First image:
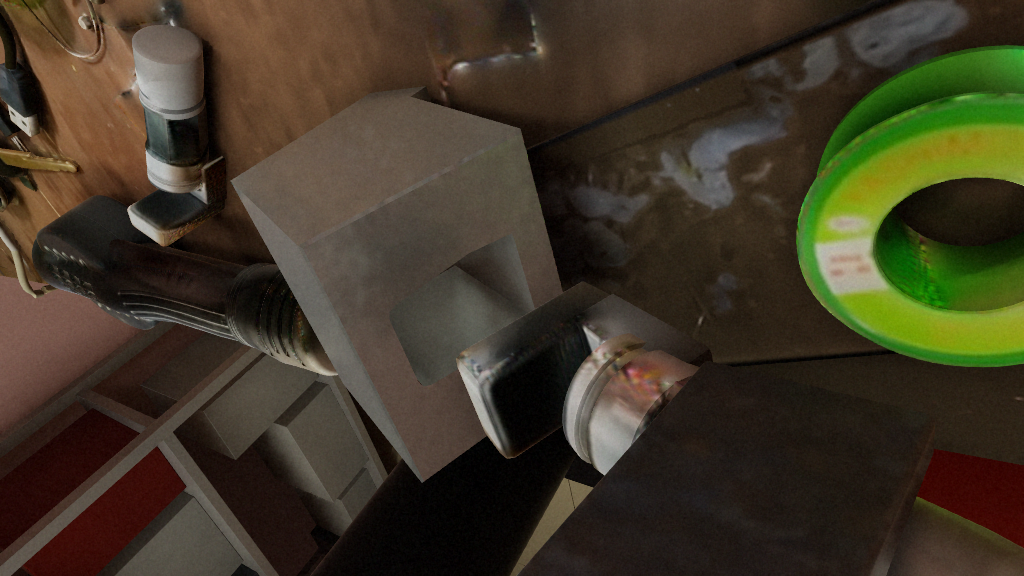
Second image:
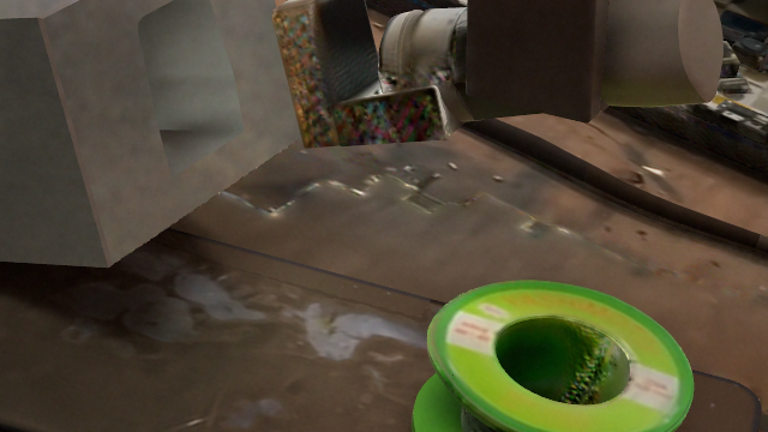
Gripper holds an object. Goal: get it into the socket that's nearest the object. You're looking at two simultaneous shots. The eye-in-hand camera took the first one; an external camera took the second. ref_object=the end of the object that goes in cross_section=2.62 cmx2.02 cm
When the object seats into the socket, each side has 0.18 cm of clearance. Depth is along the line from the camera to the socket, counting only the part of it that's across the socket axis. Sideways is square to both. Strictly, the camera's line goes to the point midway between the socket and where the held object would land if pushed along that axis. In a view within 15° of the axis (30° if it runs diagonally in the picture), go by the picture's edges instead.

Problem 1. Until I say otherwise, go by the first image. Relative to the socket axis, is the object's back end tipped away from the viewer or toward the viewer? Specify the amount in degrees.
6 deg toward

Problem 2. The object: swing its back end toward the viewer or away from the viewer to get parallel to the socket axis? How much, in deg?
6 deg away

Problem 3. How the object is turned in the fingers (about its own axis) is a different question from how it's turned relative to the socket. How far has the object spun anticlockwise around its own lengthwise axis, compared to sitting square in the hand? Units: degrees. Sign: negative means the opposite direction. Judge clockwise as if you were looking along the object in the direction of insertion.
-1

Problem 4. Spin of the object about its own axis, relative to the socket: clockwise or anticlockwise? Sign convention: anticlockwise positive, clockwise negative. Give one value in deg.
-2

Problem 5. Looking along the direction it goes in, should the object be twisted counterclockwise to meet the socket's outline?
Yes.

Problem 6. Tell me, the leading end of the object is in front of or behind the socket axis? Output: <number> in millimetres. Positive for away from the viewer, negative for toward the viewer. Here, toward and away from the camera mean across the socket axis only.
-3.3

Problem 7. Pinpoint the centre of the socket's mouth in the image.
(467, 312)

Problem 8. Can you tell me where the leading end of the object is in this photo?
(530, 357)

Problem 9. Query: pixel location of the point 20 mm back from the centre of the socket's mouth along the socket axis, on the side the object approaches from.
(524, 355)

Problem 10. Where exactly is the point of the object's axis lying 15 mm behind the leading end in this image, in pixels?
(582, 396)

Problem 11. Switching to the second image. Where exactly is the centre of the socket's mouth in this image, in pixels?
(191, 78)

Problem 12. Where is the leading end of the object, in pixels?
(305, 64)

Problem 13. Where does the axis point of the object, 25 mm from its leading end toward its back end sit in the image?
(427, 51)

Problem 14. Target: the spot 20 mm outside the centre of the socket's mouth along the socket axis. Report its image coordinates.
(277, 77)

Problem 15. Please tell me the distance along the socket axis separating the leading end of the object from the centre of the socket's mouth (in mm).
24.6

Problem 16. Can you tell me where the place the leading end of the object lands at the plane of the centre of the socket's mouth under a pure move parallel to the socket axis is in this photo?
(199, 66)

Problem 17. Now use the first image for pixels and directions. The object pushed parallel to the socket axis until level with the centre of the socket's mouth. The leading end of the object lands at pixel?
(457, 303)

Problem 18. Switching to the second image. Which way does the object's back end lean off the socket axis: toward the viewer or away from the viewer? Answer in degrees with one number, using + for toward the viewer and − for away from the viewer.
-4

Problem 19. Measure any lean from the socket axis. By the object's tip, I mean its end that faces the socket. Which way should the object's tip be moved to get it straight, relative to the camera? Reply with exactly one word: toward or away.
away
